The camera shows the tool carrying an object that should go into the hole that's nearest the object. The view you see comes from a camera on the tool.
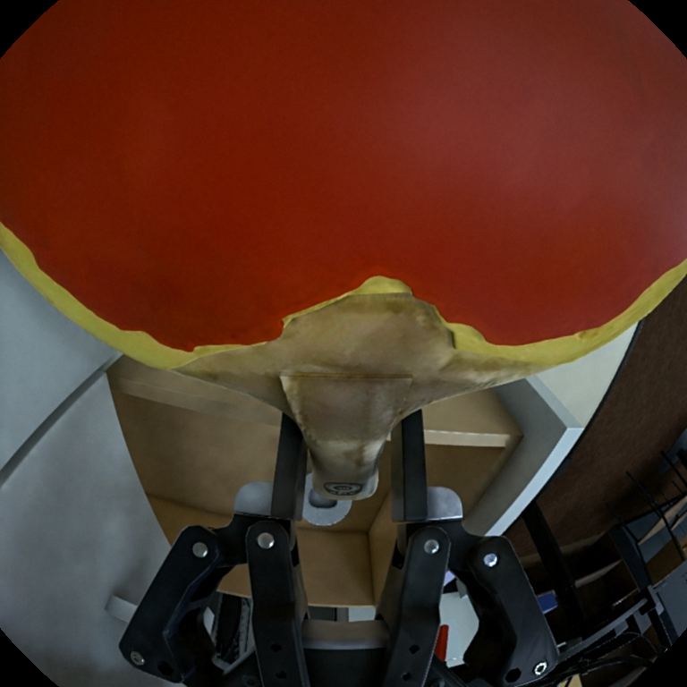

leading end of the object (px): (345, 477)
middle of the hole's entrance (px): (323, 497)
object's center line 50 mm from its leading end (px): (348, 445)
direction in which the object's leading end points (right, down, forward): [-0.02, 0.62, 0.78]
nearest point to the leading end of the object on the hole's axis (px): (339, 490)
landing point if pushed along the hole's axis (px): (325, 492)
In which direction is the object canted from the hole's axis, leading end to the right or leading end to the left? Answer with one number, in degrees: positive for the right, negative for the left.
5
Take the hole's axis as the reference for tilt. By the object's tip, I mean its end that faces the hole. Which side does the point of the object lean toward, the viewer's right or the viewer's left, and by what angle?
The viewer's right, 5°
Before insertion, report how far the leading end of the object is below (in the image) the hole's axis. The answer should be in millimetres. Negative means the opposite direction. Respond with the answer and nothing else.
-7
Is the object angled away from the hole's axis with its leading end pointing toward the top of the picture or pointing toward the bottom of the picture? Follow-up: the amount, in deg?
down, 9°
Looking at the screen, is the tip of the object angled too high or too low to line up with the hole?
Too low
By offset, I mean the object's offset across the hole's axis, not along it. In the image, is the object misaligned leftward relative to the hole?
No
